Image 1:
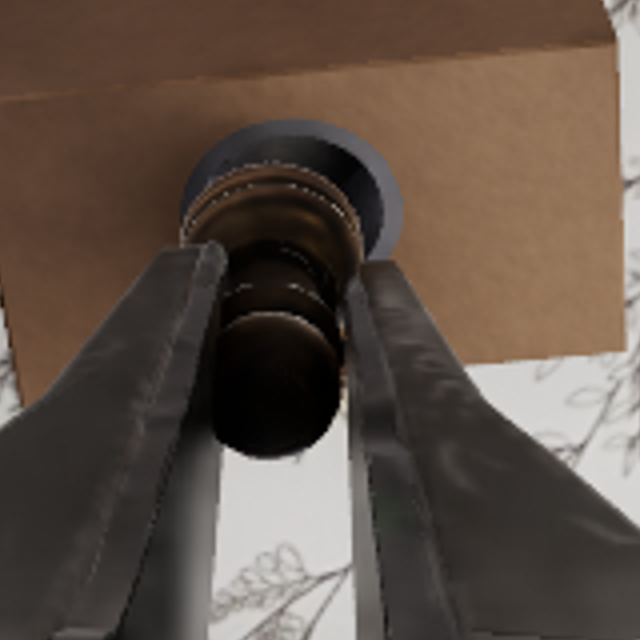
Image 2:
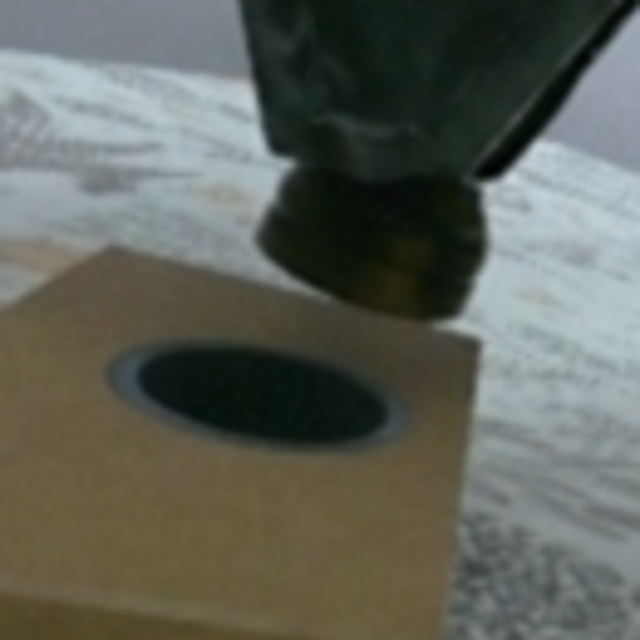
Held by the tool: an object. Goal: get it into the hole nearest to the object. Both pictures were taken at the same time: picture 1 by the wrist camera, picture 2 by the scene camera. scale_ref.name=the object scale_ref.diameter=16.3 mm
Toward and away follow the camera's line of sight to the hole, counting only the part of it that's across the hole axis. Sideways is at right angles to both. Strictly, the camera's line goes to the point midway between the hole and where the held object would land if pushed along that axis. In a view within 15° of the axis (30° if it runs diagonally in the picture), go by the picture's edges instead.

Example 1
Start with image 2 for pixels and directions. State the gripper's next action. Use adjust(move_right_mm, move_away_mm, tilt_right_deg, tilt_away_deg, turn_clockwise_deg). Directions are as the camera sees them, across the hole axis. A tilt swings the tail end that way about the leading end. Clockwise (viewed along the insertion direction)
adjust(-3.9, -1.3, -7, 1, 0)
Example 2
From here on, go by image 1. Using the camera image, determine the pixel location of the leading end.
x=271, y=245
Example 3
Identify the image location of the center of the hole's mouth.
x=292, y=215
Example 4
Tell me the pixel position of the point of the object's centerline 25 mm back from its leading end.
x=269, y=395
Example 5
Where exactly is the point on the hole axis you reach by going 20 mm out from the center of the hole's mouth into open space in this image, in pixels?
x=294, y=343
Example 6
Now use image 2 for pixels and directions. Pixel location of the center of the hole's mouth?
x=269, y=393
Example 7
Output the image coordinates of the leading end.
x=361, y=277
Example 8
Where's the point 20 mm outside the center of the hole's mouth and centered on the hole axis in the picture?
x=340, y=151
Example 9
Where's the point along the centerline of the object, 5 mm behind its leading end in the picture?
x=387, y=221
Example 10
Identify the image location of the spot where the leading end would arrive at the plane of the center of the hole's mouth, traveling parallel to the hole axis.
x=324, y=398
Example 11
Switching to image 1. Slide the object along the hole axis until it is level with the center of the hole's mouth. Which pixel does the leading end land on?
x=271, y=183
